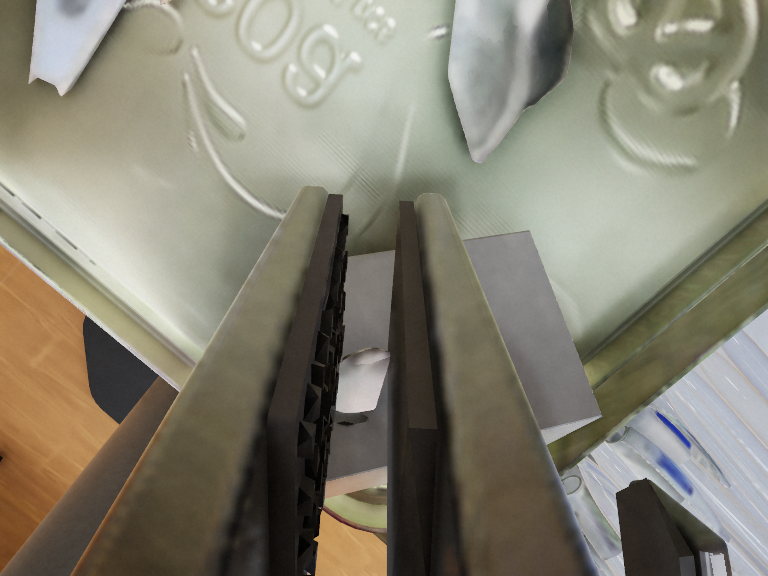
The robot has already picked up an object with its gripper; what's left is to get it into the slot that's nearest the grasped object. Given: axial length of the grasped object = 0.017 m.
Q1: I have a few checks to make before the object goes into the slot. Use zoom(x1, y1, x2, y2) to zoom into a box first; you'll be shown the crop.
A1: zoom(210, 320, 450, 560)
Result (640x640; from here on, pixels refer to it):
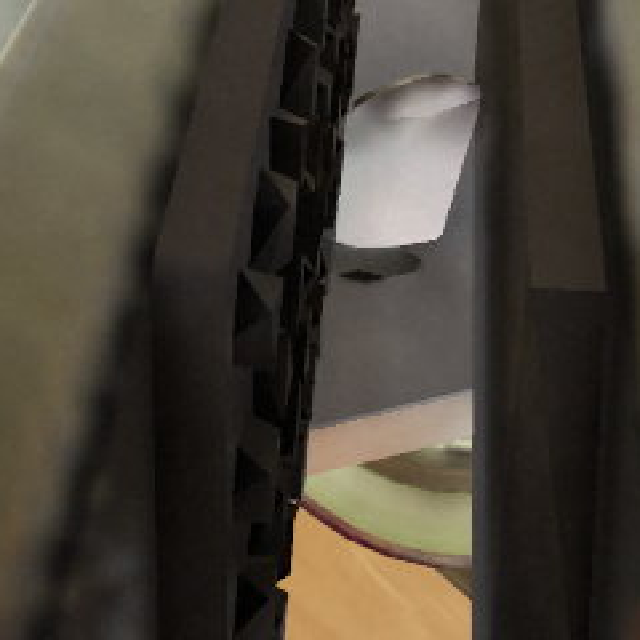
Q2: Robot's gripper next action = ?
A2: Tilt the object's rear end 13° down in the image, pivoting on its leading end. Move the object 2.6 mm right and 6.2 mm up in the image. Then slide it straight in.
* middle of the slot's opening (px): (368, 260)
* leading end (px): (376, 239)
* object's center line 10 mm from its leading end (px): (403, 152)
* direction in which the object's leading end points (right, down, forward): [-0.18, 0.62, 0.76]
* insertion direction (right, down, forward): [-0.16, 0.43, 0.89]
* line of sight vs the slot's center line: 15°
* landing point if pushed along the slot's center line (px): (332, 341)
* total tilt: 14°
